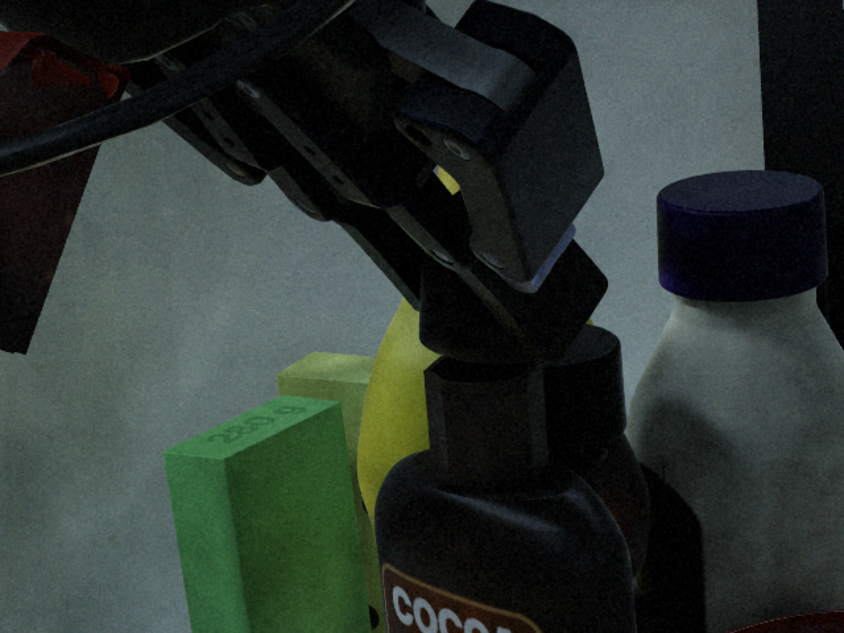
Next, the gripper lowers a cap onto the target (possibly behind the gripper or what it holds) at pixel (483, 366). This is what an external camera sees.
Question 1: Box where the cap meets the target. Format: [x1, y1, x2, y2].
[360, 200, 600, 440]
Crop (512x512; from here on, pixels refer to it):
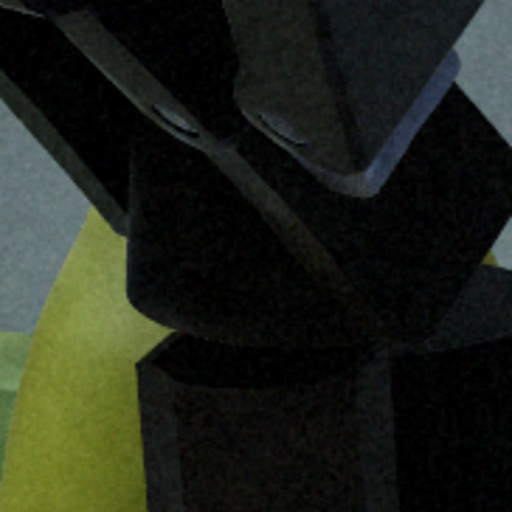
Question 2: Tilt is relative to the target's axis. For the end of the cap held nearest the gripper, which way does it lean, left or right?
right
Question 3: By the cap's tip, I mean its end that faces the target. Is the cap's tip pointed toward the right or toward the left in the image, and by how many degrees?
Toward the left, 6°
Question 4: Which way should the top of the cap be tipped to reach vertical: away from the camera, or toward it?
away
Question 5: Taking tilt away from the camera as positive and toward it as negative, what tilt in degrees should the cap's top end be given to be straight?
+2°
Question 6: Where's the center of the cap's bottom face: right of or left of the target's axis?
Right
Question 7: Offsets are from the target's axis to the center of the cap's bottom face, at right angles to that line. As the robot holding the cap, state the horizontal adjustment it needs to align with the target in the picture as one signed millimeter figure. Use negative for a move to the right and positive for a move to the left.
+2 mm
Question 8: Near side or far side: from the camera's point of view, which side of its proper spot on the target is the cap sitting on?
Near side
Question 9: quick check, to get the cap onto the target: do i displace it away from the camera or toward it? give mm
away from the camera, 3 mm
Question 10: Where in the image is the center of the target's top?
[262, 353]
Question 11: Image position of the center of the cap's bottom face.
[278, 298]
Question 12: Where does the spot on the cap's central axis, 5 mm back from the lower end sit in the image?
[280, 250]
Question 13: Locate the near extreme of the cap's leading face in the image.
[281, 351]
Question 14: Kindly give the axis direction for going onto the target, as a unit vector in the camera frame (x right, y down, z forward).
[0.08, 0.95, 0.30]
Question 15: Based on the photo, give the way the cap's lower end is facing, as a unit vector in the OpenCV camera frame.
[-0.04, 0.94, 0.33]
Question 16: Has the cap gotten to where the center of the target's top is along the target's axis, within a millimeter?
No
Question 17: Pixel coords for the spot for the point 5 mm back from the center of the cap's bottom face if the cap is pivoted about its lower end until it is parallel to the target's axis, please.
[274, 250]
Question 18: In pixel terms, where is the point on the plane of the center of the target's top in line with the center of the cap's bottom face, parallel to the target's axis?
[282, 362]
